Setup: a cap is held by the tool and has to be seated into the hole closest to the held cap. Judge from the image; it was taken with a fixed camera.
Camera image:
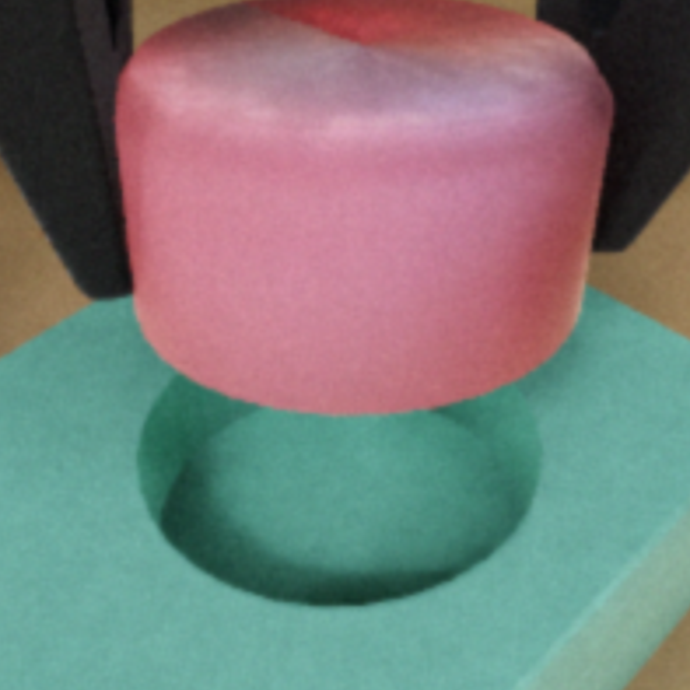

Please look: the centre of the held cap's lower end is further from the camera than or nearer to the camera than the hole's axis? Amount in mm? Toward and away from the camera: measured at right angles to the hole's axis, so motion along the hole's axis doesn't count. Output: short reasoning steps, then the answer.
Bottom at [356, 273], hole at [338, 438]
Gap along the axis ≈ 16.0 mm
Pushed straight in, it lands at [357, 434]
Its miss has a component of 3.4 px further from the camera
Scale that way ≈ 8.47 px/mm
Offset = 3.4 / 8.47 = 0.4 mm
So: further, 0.4 mm
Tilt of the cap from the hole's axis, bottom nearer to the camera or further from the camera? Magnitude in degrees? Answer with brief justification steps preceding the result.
If it were straight, the cap would be seen about 55° from end-on
It's seen about 59° from end-on
Its rear end leans 59 - 55 = 4° further from the camera, so its bottom points nearer to the camera
So: nearer, 4°
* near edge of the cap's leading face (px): [361, 417]
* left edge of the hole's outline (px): [135, 448]
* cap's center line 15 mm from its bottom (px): [363, 74]
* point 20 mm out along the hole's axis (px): [334, 229]
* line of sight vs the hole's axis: 46°
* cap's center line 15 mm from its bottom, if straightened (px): [363, 80]
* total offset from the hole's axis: 1.7 mm
